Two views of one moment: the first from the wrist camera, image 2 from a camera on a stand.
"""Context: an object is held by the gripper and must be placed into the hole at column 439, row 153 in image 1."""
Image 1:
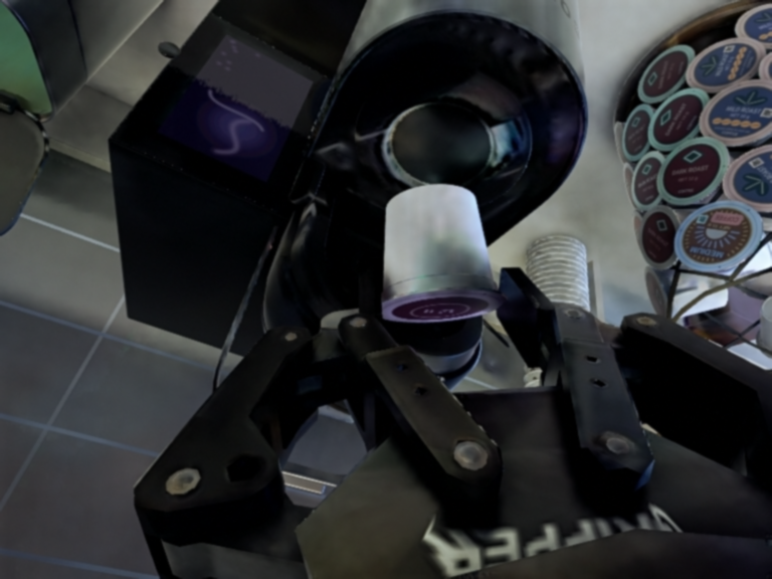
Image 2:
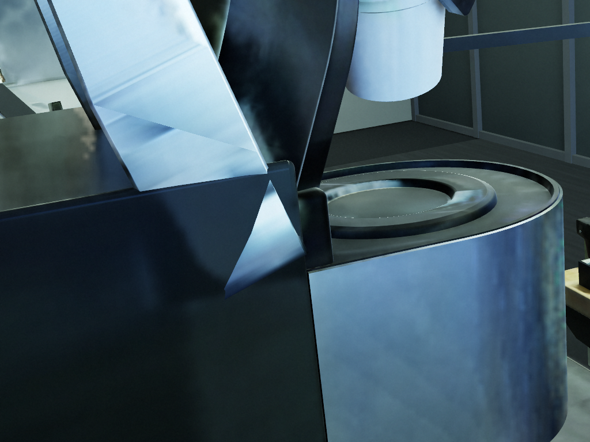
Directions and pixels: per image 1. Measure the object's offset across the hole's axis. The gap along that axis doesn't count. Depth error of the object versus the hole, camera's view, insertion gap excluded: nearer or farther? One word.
nearer
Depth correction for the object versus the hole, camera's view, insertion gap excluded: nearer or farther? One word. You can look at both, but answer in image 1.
farther
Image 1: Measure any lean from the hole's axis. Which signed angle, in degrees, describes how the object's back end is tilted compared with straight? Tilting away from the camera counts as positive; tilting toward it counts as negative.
+16°
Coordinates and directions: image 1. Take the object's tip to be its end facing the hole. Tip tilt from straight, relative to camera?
16° toward the camera.
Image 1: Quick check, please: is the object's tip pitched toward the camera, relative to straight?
Yes
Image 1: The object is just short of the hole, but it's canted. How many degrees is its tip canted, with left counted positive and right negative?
+14°
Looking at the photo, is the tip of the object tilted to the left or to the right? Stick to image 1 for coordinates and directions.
To the left.
